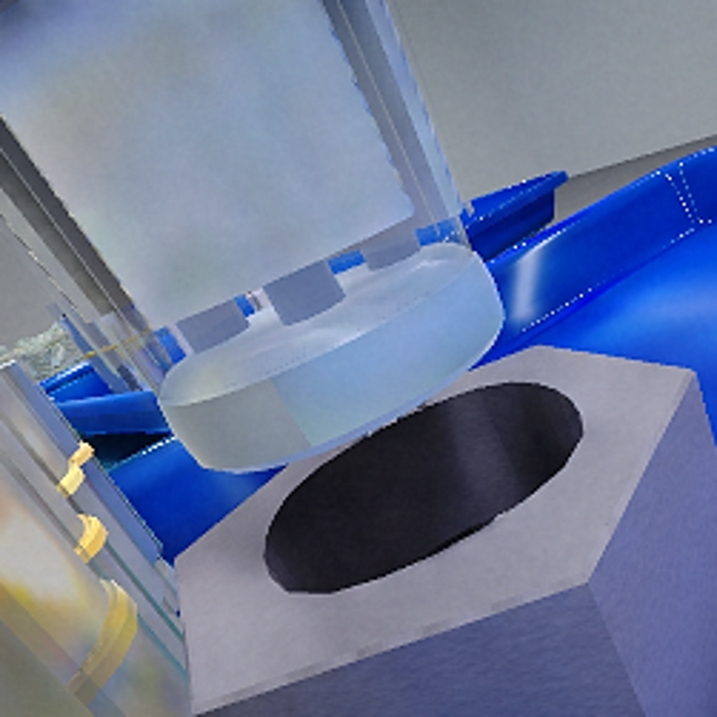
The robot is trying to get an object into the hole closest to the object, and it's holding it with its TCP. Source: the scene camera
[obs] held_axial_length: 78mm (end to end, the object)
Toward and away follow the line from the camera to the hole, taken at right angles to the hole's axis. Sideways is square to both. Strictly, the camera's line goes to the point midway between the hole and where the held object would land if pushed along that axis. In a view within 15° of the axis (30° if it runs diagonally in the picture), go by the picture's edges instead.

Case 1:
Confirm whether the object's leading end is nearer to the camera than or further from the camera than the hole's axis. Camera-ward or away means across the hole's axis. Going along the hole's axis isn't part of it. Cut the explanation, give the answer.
Nearer
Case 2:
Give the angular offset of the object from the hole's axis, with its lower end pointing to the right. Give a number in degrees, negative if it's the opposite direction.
0
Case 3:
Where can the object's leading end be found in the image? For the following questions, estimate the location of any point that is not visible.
(359, 383)
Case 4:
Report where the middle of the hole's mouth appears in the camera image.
(420, 467)
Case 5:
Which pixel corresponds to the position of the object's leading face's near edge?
(382, 430)
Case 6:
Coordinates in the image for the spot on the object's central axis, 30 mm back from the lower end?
(198, 96)
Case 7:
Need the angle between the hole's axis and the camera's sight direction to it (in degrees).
67 degrees
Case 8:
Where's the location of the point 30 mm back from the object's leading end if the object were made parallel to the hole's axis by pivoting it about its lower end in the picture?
(201, 96)
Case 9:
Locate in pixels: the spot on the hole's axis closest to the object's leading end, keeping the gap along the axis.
(369, 372)
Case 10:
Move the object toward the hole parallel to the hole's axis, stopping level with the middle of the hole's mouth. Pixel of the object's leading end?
(413, 481)
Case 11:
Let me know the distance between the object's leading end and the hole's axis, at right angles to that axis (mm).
3 mm
